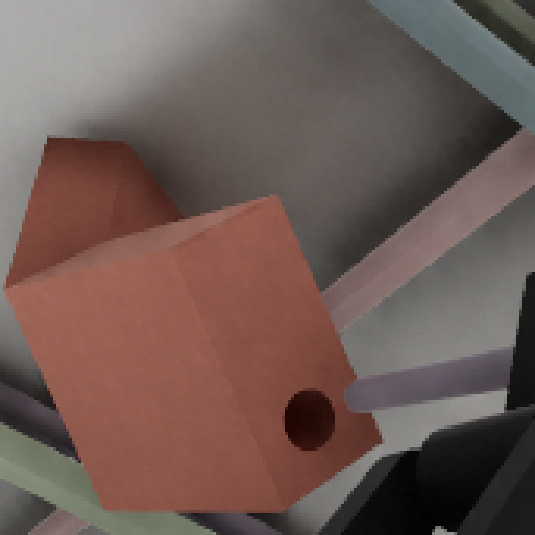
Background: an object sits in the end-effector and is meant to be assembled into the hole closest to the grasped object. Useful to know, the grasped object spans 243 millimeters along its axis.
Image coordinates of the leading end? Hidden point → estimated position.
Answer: (351, 397)

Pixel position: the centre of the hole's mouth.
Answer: (309, 419)

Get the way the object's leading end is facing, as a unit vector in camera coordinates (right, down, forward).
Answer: [-0.79, 0.25, 0.56]

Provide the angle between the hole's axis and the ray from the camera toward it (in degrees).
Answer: 33.1

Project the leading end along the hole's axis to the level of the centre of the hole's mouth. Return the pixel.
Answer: (308, 401)

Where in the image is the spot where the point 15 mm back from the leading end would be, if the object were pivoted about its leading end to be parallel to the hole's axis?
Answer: (438, 389)

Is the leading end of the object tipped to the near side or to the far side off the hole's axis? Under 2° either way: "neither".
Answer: near side

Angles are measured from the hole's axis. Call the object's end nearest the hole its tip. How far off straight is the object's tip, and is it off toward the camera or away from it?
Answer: 9.4°, toward the camera
